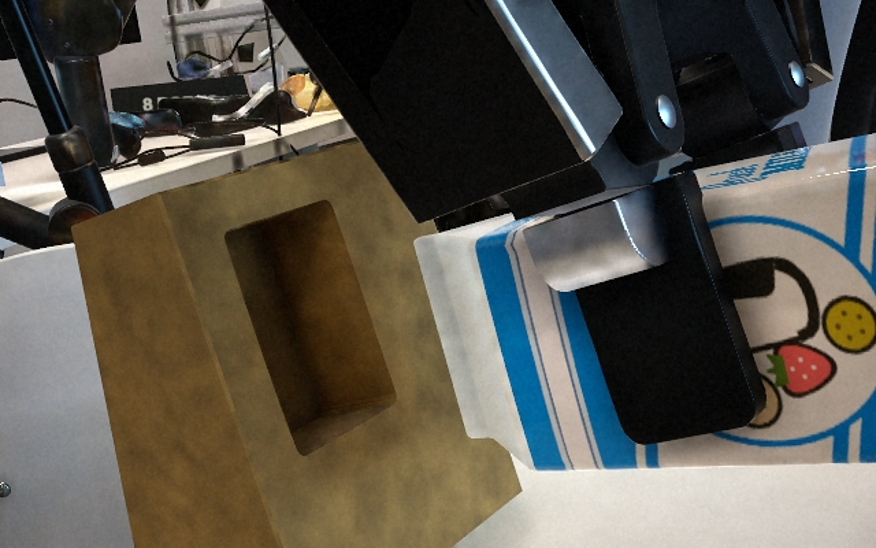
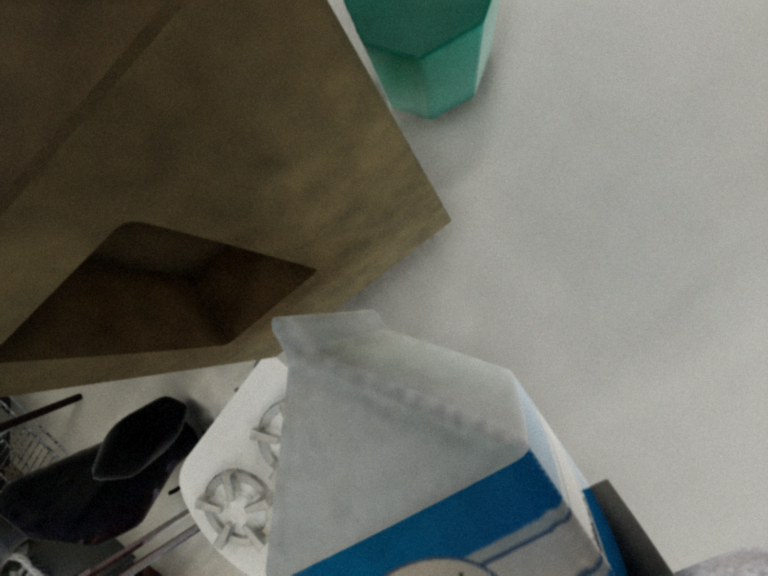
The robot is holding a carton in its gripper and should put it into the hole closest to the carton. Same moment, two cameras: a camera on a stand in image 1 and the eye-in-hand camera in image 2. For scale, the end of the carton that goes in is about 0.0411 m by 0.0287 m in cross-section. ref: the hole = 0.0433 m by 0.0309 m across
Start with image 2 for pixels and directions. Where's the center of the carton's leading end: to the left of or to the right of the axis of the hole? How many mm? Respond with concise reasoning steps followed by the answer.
Leading end at x=335, y=312, hole at x=195, y=305
Gap along the axis ≈ 13.6 mm
Pushed straight in, it lands at x=301, y=256
Its miss has a component of 116.3 px to the right
Scale that way ≈ 5.58 px/mm
Offset = 116.3 / 5.58 = 20.8 mm
Final answer: right, 20.8 mm
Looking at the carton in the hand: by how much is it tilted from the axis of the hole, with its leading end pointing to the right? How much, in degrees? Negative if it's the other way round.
0
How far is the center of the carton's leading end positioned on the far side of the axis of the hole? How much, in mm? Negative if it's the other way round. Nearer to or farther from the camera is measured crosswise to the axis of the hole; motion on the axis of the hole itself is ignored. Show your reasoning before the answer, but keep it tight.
Image 2: leading end at x=335, y=312, hole at x=195, y=305
Image 1: leading end at x=440, y=339, hole at x=315, y=322
Let g be the gap along the axis, d the offset away from image 2's camera, and s the offset to the right in image 2
s ≈ 20.8 mm
In image 2 it looks 11.0 mm out along the axis: 0.89 g + 0.45 d - 0.07 s = 11.0
In image 1 it looks 9.2 mm across the axis (down is positive): 0.91 d + 0.41 s = 9.2
Solving: g = 13.6 mm, d = 0.7 mm
Final answer: +0.7
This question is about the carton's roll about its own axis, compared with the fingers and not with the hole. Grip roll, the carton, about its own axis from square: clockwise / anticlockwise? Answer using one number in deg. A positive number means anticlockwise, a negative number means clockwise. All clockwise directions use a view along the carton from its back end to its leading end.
+1
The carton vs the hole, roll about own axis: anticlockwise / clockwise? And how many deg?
anticlockwise, 1°
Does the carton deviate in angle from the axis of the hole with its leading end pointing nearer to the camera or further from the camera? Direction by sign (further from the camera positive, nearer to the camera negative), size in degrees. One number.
-4
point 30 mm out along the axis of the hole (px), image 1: x=436, y=291
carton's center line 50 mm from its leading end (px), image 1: x=669, y=311
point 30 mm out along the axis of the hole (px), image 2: x=271, y=461
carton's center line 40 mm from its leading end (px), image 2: x=457, y=515
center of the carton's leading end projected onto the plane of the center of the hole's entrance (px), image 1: x=388, y=350
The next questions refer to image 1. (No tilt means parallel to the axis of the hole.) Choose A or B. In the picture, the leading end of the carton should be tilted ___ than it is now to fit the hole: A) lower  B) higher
A
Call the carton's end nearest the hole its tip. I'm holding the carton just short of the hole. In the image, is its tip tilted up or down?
Up
